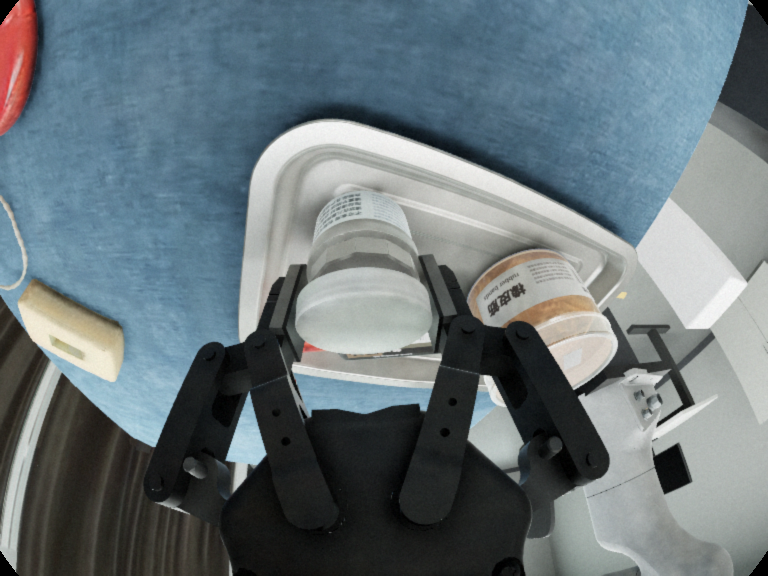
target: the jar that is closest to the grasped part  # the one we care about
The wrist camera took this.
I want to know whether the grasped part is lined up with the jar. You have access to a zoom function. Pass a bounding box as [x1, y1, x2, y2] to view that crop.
[280, 220, 500, 440]
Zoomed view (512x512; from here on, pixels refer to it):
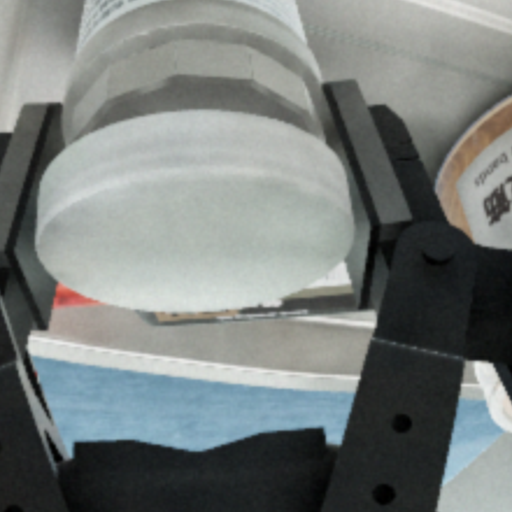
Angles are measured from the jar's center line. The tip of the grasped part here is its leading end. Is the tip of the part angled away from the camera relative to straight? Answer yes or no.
no
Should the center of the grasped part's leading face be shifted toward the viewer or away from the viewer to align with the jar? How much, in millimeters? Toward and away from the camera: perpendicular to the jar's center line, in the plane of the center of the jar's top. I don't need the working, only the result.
0.0 mm
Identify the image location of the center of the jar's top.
[197, 176]
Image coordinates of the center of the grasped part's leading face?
[193, 199]
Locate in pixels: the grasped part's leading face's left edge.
[42, 206]
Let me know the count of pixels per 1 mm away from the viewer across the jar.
3.9
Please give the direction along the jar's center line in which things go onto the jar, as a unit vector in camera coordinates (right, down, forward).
[-0.08, -0.71, 0.69]
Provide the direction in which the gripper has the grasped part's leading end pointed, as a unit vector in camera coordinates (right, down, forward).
[-0.07, -0.84, 0.53]
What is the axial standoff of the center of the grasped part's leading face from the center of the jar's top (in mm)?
5.4 mm
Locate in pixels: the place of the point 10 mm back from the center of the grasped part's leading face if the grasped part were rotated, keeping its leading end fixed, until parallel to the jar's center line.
[195, 246]
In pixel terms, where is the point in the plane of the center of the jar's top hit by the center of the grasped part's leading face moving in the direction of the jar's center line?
[192, 176]
